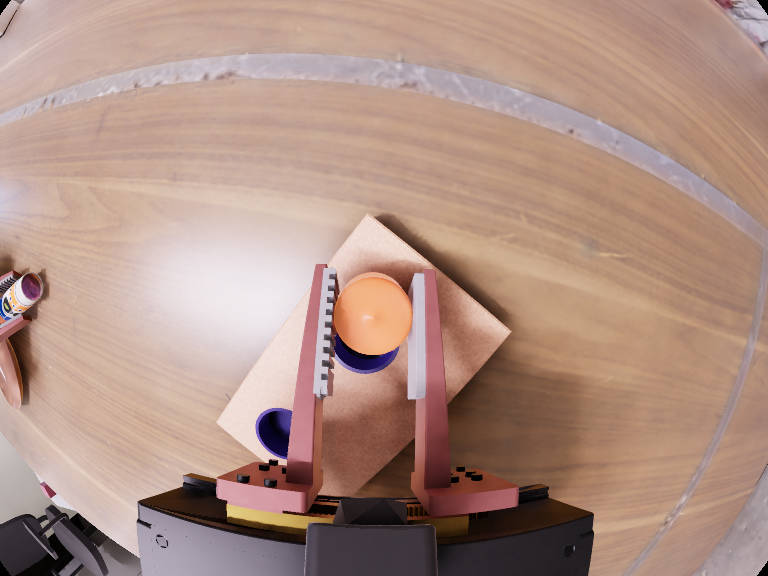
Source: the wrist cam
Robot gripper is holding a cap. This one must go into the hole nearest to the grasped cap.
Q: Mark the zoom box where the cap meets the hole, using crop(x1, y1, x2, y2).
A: crop(280, 190, 540, 450)
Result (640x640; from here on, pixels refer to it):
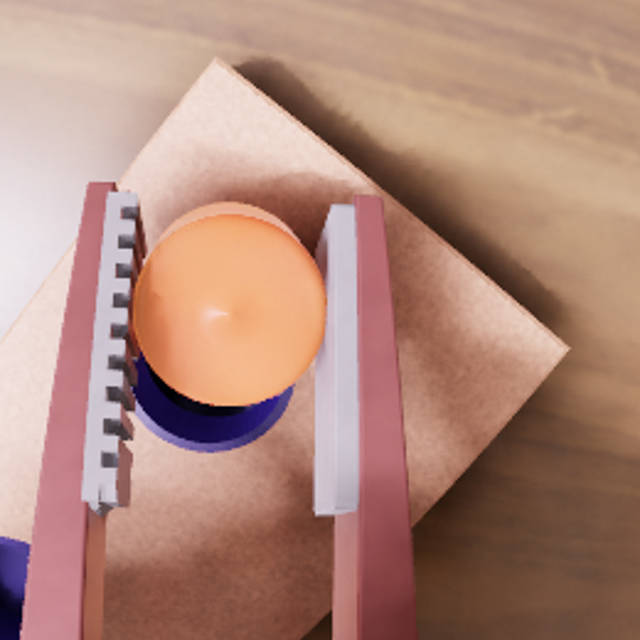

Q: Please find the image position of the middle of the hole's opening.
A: (205, 368)

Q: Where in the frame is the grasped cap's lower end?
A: (228, 285)

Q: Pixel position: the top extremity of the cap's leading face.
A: (228, 202)

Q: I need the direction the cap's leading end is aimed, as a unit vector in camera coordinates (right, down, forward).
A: [-0.04, -0.10, 0.99]

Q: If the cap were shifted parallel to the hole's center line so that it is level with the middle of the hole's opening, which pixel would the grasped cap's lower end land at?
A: (230, 280)

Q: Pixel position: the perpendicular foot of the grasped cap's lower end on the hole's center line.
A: (202, 376)

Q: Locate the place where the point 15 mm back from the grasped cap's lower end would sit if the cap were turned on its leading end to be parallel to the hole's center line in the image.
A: (219, 301)

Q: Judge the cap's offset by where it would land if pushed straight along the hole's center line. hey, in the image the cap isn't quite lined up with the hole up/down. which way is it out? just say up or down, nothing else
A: up

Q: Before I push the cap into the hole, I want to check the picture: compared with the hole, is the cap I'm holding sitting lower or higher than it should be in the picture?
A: higher
